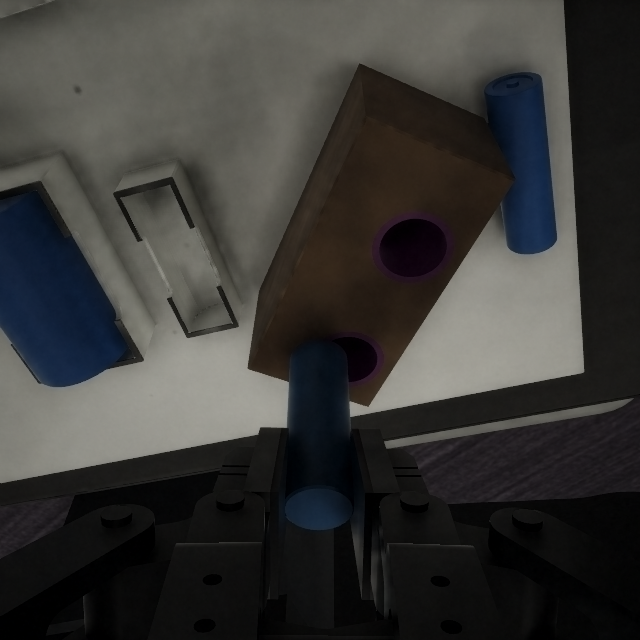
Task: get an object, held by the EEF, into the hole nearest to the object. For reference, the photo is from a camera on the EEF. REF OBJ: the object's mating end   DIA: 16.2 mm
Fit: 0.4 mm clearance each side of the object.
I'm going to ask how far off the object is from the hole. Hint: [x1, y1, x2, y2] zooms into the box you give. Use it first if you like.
[180, 290, 480, 590]
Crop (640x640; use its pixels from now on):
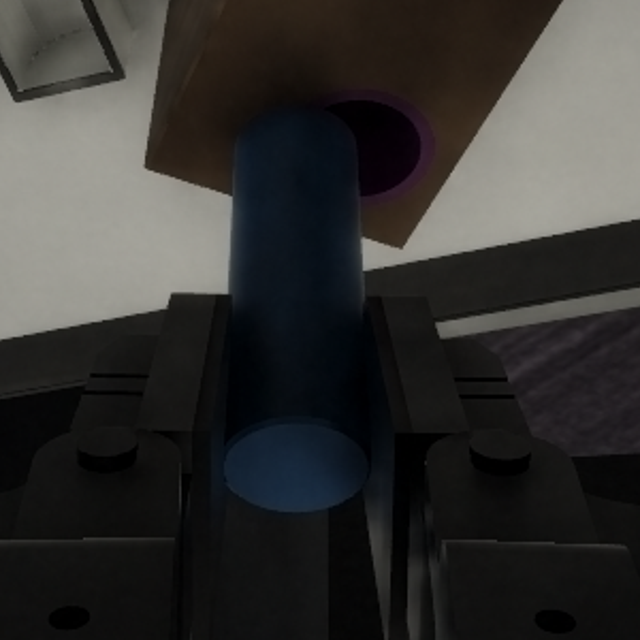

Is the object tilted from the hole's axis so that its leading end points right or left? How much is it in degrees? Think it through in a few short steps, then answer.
Leading end at [295, 148]
30 mm back along its center line: [296, 321]
If it were straight, that would be at [292, 319]
The difference has a component of 4.5 px right
At about 8.74 px/mm, that's 4.5 / 8.74 = 0.5 mm
Its back end leans asin(0.5 / 30) = 1° that way, so its leading end points left
So: left, 1°

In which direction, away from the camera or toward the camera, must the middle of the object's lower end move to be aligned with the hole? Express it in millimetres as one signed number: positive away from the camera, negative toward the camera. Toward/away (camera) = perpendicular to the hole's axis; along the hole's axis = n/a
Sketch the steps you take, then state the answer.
Leading end at [295, 148], hole at [357, 149]
Gap along the axis ≈ 2.0 mm
Pushed straight in, it lands at [296, 138]
Its miss has a component of 11.1 px toward the camera
Scale that way ≈ 5.75 px/mm
Offset = 11.1 / 5.75 = 1.9 mm
So: +1.9
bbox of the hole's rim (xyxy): [294, 100, 421, 196]
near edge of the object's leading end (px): [294, 101]
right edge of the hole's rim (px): [421, 149]
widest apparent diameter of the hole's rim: 127 px
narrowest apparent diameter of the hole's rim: 96 px
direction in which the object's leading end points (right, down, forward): [-0.01, -0.61, 0.79]
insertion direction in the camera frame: [0.01, -0.60, 0.80]
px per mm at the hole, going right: 7.5
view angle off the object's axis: 41°
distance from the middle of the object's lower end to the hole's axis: 8.4 mm
